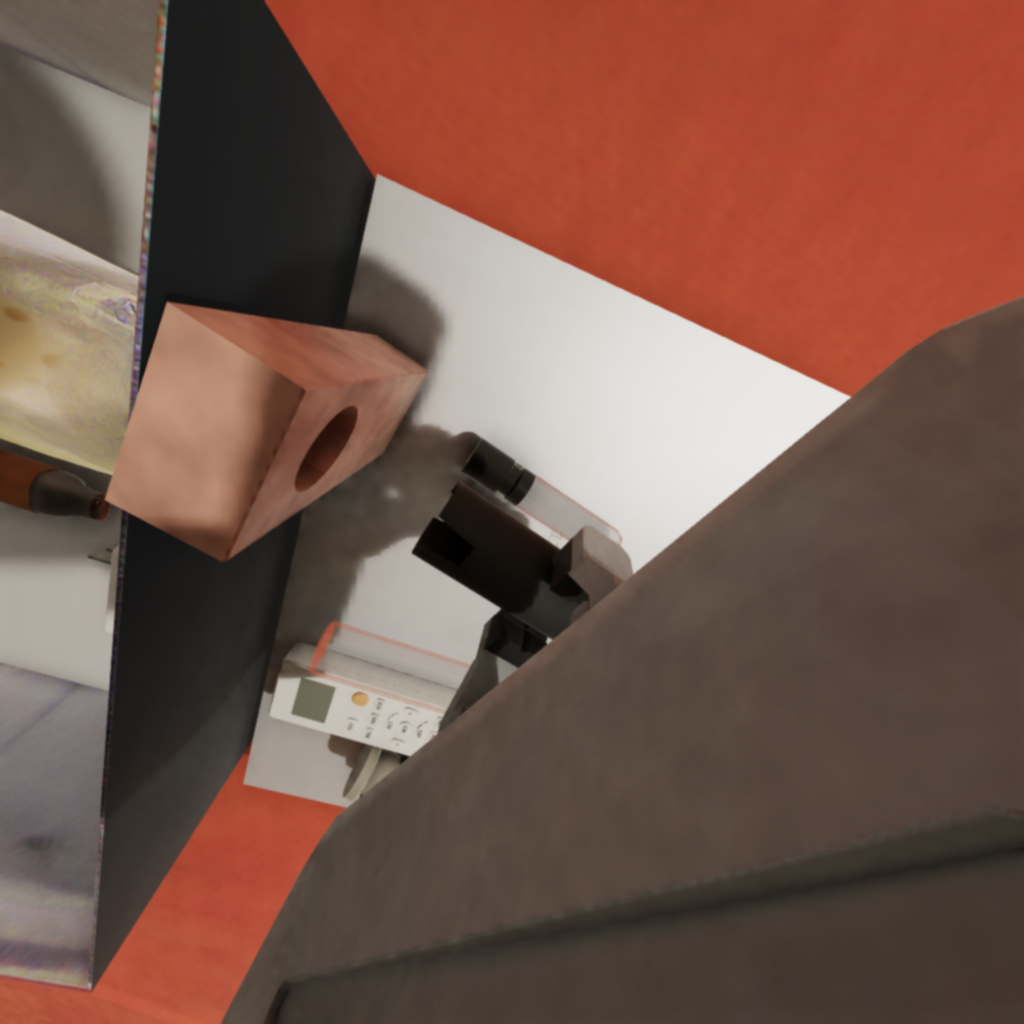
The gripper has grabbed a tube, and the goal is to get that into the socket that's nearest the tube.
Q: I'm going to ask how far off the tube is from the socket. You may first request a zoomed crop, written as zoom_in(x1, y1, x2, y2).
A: zoom_in(230, 320, 610, 700)
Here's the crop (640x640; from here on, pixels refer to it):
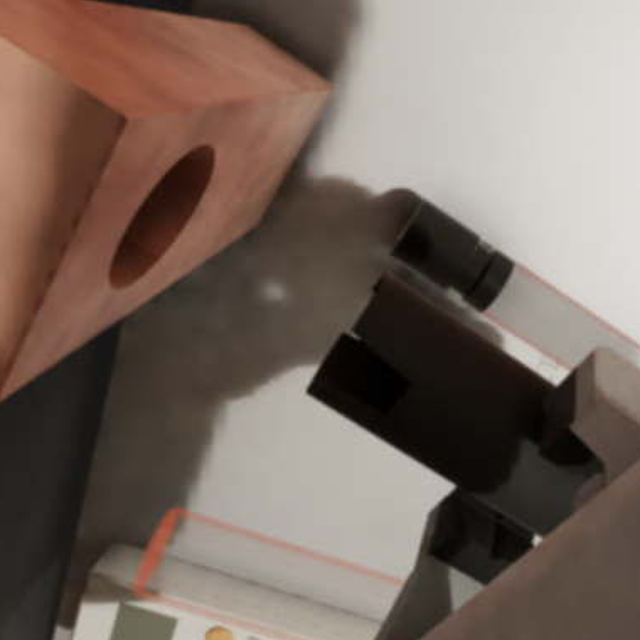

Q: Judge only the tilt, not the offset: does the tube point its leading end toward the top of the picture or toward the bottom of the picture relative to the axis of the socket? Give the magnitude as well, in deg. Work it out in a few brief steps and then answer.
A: Leading end at (346, 331)
50 mm back along its center line: (564, 472)
If it were straight, that would be at (568, 467)
The difference has a component of 6.1 px toward the bottom of the picture
At about 5.18 px/mm, that's 6.1 / 5.18 = 1.2 mm
Its rear end leans asin(1.2 / 50) = 1° that way, so its leading end points toward the top of the picture
Answer: Up, 1°

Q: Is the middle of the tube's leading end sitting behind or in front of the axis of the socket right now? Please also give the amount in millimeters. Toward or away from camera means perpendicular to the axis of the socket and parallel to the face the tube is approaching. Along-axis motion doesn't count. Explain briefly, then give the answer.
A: Leading end at (346, 331), socket at (165, 217)
Gap along the axis ≈ 34.9 mm
Pushed straight in, it lands at (169, 223)
Its miss has a component of 6.9 px away from the viewer
Scale that way ≈ 1.64 px/mm
Offset = 6.9 / 1.64 = 4.2 mm
Answer: Behind, 4.2 mm

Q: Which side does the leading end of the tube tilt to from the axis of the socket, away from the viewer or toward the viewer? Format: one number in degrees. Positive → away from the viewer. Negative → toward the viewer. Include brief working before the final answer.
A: If it were straight, the tube would be seen about 92° from end-on
It's seen about 93° from end-on
Its rear end leans 93 - 92 = 1° away from the viewer, so its leading end points toward the viewer
Answer: -1

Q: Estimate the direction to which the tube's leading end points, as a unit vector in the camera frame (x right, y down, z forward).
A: [-0.81, -0.55, -0.19]

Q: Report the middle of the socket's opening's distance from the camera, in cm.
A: 12.3 cm
